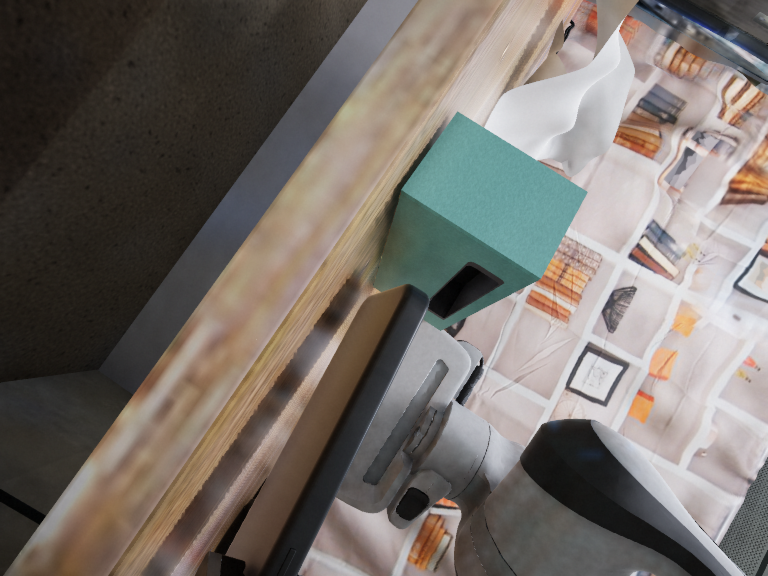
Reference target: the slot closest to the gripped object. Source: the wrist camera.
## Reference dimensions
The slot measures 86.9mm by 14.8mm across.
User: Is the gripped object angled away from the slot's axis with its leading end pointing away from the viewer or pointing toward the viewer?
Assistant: Toward

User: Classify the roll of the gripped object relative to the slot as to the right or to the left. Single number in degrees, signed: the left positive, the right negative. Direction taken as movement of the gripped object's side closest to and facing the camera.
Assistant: -13

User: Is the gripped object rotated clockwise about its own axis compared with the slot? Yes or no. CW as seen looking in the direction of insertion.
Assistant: Yes

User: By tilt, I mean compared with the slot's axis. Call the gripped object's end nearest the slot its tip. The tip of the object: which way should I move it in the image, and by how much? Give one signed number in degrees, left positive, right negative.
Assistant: -5°
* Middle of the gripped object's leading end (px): [394, 294]
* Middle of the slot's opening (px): [453, 297]
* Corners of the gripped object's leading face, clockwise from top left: [368, 294], [410, 280], [431, 293], [383, 303]
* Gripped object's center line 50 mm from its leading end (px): [347, 383]
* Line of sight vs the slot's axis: 71 degrees
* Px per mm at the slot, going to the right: 2.0
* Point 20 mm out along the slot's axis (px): [434, 329]
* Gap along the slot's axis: 15 mm
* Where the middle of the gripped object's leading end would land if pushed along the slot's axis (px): [409, 271]
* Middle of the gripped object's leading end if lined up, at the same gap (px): [438, 321]
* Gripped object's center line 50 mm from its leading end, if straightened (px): [339, 378]
